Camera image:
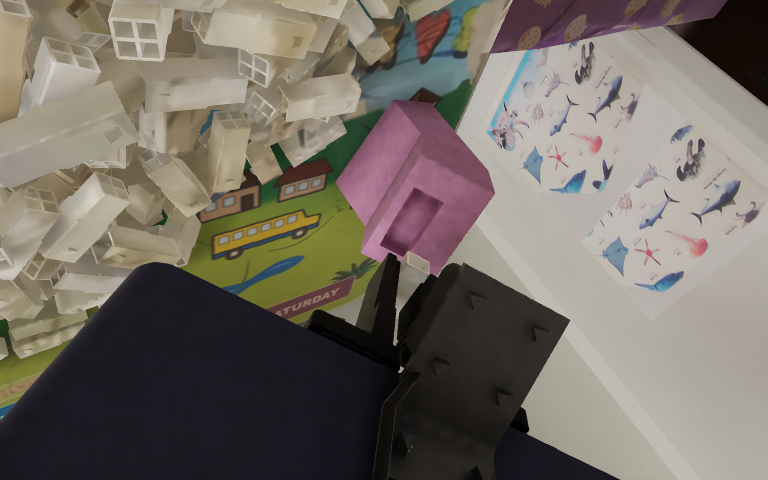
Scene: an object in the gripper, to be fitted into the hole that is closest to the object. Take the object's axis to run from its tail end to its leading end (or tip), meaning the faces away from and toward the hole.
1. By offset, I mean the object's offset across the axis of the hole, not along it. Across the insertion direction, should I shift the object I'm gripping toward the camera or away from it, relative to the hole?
I should shift it toward the camera.
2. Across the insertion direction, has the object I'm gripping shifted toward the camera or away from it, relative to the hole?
It has shifted away from the camera.
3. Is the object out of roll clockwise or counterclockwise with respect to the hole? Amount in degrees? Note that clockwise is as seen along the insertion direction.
0.7 deg clockwise
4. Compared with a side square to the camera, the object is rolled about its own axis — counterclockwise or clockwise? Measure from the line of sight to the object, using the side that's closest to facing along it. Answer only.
Clockwise
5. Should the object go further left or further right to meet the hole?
right
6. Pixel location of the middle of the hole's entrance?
(410, 224)
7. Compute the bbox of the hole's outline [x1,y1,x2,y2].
[378, 187, 443, 258]
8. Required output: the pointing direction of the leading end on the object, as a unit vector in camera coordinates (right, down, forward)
[0.07, -0.47, 0.88]
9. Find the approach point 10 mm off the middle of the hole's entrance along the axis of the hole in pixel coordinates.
(409, 235)
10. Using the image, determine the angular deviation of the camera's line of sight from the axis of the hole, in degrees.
27.3
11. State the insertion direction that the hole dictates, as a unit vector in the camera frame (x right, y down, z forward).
[0.05, -0.48, 0.87]
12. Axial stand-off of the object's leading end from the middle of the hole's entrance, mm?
20.7 mm
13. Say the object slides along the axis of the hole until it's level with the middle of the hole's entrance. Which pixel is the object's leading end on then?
(402, 253)
